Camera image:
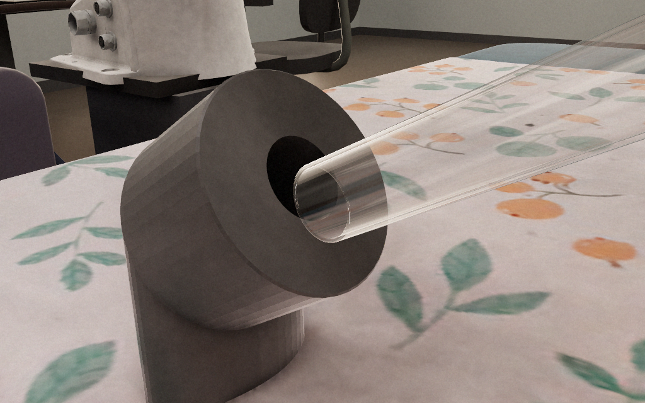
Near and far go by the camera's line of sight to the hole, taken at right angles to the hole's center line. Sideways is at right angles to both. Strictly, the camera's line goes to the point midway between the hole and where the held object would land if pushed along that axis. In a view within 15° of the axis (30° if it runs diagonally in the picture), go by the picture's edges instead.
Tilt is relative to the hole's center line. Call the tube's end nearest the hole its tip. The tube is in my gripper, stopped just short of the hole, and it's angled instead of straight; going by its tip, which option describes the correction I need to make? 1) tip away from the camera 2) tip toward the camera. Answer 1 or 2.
1

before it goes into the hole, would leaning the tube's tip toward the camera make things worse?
yes

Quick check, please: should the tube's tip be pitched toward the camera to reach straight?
No

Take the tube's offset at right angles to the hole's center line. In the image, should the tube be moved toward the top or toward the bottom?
Top

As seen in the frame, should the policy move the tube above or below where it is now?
Above

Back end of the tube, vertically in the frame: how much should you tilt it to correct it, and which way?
4.7°, up
